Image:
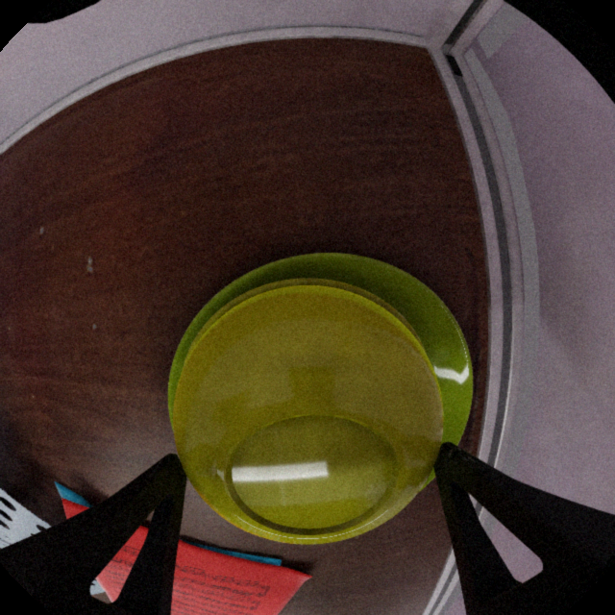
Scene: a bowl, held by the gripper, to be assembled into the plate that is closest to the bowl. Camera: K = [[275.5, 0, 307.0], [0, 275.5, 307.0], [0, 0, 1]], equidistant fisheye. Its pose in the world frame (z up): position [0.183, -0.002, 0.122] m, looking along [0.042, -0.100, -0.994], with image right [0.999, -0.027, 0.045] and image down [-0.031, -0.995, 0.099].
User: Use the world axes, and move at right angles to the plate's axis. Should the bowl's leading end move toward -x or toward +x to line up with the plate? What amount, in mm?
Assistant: 10 mm +x
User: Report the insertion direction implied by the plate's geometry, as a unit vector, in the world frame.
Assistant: [0.00, 0.00, -1.00]
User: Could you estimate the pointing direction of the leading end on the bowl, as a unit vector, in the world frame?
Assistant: [0.01, 0.02, -1.00]
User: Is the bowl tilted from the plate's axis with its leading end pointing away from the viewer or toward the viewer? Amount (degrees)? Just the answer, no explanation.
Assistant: 1° toward
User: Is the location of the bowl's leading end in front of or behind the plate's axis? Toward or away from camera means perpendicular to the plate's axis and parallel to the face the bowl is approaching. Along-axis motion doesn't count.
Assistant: in front
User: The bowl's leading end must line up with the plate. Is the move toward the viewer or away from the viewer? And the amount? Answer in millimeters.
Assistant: 11 mm away
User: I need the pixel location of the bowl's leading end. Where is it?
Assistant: (307, 411)
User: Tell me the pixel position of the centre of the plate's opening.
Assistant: (329, 426)
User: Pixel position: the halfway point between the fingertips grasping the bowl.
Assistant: (311, 470)
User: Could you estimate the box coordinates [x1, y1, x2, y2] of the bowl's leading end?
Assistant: [182, 278, 429, 500]
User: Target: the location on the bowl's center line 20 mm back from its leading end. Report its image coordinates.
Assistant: (309, 436)
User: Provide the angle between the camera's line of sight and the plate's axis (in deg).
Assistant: 31
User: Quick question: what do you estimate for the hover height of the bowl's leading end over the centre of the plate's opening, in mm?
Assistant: 2
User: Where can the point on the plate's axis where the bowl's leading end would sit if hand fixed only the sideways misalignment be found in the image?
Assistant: (329, 428)
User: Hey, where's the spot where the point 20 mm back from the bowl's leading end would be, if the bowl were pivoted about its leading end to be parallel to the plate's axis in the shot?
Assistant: (310, 435)
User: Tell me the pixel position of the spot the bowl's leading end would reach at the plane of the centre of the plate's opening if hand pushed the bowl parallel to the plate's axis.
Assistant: (307, 409)
